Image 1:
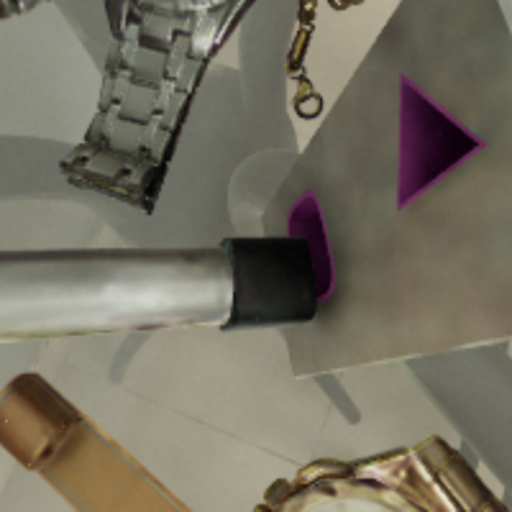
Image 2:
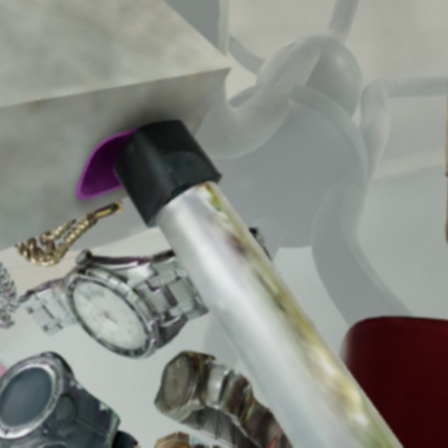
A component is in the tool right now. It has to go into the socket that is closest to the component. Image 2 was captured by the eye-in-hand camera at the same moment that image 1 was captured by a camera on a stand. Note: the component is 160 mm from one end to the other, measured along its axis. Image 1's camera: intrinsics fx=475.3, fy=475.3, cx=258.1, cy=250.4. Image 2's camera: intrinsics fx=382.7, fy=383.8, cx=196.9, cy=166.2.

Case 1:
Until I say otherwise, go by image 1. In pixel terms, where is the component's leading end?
[301, 281]
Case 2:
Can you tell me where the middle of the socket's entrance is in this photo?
[308, 249]
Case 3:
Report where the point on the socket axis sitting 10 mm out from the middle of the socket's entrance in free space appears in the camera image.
[250, 256]
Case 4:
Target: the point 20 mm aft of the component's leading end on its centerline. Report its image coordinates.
[187, 287]
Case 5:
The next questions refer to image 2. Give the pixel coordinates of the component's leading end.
[146, 143]
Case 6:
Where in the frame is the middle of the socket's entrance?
[118, 163]
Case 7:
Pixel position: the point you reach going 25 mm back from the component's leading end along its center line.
[219, 253]
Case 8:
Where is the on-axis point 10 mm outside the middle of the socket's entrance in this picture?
[150, 201]
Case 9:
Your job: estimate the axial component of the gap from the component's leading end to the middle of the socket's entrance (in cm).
0.0
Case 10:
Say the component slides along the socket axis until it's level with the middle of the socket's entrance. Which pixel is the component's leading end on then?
[145, 141]
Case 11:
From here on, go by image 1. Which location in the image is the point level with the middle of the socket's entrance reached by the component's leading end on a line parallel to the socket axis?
[304, 281]
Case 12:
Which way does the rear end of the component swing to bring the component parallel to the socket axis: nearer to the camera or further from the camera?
Further
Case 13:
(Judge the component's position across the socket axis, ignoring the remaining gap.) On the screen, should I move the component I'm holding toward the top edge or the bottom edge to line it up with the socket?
top
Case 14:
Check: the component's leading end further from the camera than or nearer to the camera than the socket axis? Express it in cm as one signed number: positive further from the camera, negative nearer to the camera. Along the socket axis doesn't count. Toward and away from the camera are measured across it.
0.4
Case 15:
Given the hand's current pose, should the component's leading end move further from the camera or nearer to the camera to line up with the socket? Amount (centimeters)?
0.4 cm nearer
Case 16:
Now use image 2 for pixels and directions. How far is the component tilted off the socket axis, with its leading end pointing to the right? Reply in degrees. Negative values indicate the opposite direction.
6.9
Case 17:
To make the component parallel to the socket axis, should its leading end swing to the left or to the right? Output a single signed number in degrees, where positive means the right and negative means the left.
-6.9
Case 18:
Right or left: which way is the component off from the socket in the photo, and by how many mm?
Right, 6 mm
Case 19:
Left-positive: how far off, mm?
-6 mm
